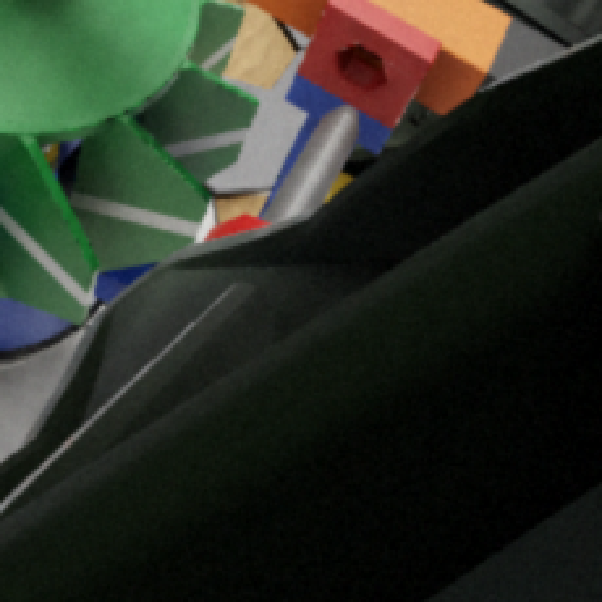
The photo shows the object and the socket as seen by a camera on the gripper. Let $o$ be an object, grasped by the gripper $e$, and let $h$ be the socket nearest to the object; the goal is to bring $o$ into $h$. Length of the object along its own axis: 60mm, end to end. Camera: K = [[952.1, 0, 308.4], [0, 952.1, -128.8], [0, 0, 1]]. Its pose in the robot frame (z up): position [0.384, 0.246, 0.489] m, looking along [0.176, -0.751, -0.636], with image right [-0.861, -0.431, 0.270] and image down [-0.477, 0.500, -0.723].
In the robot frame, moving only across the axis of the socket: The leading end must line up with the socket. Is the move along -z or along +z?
+z
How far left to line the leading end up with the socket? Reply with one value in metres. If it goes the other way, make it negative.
0.0019
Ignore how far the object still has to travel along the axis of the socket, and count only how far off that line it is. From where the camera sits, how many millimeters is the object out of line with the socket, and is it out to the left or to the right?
1.9 mm, to the right
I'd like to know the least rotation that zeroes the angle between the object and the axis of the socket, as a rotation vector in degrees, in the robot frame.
[-11, 0, 0]
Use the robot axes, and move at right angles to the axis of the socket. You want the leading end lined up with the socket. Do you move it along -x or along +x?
+x
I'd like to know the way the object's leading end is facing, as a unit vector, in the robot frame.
[0.01, -0.98, -0.19]
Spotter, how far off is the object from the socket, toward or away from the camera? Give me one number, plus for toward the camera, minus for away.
-3.0 mm
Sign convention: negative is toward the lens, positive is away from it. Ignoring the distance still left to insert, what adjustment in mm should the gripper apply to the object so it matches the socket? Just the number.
-3.0
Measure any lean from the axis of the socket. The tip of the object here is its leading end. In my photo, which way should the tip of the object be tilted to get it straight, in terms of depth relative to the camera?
Toward the camera
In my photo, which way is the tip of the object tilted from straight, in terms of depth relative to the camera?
Away from the camera
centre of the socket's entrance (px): x=360, y=67
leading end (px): x=348, y=113
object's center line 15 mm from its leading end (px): x=312, y=175
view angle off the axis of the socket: 49°
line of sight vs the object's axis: 41°
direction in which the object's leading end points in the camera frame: [0.36, -0.36, 0.86]
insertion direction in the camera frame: [0.43, -0.50, 0.75]
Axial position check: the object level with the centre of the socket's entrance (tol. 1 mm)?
no
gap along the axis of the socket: 0.0064 m
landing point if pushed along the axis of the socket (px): x=364, y=85
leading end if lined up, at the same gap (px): x=344, y=95
